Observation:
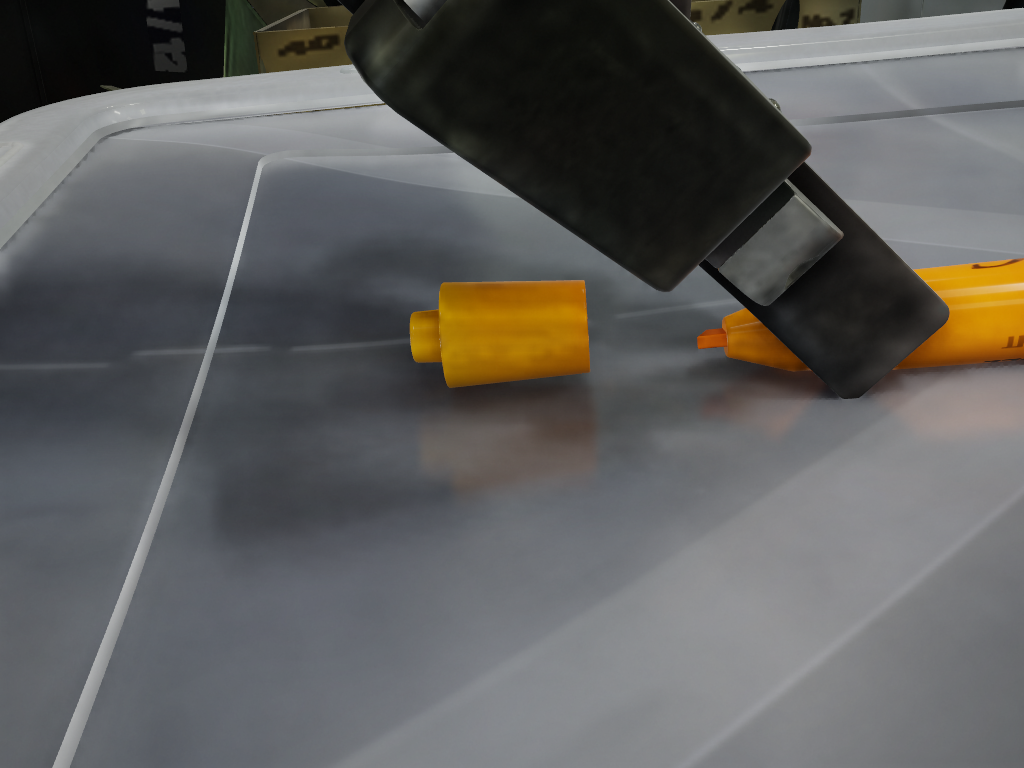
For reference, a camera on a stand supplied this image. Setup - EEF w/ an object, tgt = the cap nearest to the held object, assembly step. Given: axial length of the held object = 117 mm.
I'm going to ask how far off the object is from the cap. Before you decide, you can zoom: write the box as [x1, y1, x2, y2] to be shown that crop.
[550, 190, 830, 470]
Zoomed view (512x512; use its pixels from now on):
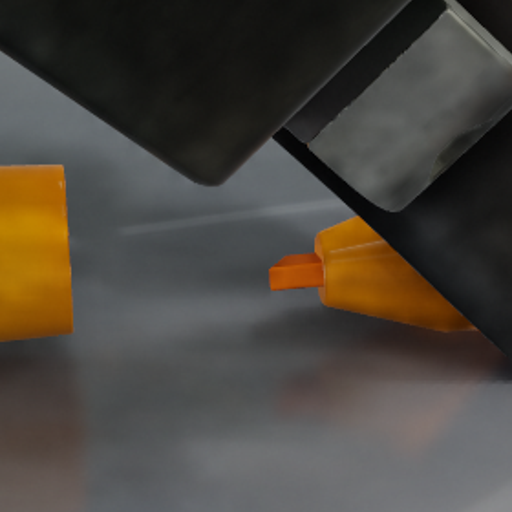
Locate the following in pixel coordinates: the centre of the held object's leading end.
[267, 275]
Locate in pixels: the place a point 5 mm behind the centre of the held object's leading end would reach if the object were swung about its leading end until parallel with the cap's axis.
[320, 272]
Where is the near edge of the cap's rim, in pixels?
[69, 248]
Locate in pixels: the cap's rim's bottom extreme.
[72, 322]
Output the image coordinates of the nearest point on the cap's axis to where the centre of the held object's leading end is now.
[264, 236]
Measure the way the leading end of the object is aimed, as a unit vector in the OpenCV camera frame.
[-0.99, 0.09, 0.04]
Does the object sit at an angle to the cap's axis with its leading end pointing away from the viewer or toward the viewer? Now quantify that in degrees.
Toward, 1°
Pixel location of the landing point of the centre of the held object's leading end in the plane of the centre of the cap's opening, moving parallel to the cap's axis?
[70, 288]
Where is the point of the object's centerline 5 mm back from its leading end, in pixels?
[320, 270]
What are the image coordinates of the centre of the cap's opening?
[68, 249]
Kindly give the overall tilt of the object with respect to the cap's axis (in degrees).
2°
